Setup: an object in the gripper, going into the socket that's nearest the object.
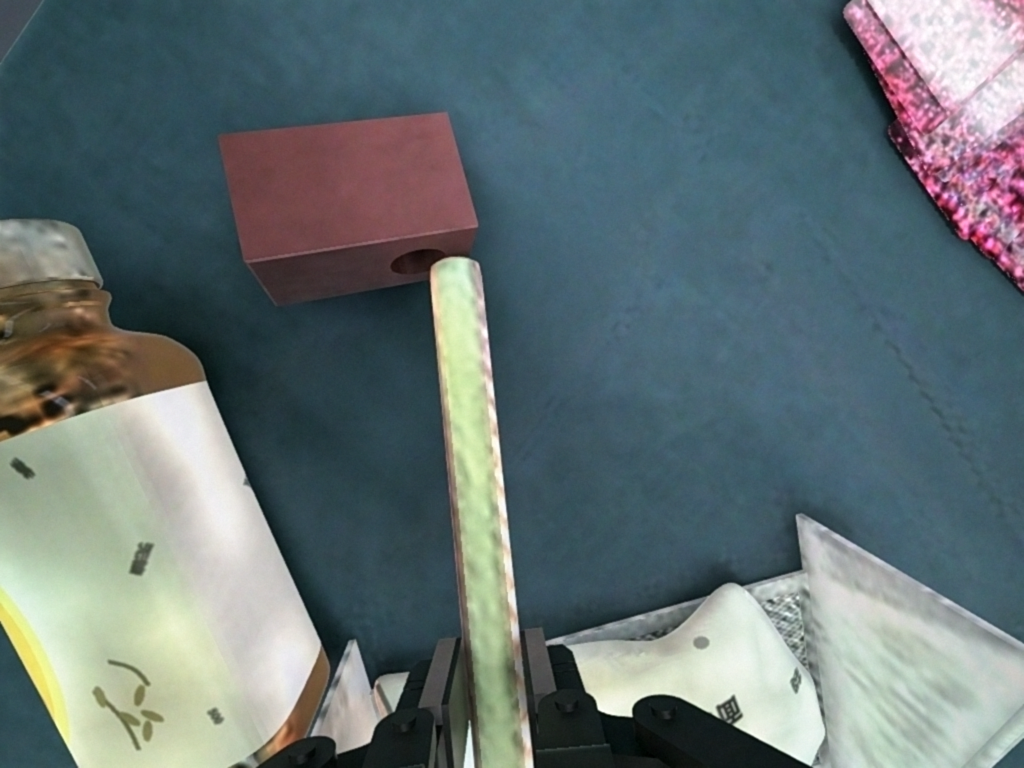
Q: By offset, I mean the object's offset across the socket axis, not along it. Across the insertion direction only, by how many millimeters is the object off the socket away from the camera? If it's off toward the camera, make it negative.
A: -1.8 mm
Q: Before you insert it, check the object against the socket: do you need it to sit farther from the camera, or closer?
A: Farther
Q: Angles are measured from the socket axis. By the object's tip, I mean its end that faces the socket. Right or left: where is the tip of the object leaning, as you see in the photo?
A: right
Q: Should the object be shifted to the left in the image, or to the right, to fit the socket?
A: It should be shifted to the left.
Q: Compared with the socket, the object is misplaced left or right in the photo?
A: Right
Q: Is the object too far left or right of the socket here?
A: right
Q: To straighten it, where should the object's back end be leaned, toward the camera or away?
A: It should be leaned toward the camera.
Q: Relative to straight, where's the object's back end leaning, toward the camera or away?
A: It's leaning away from the camera.
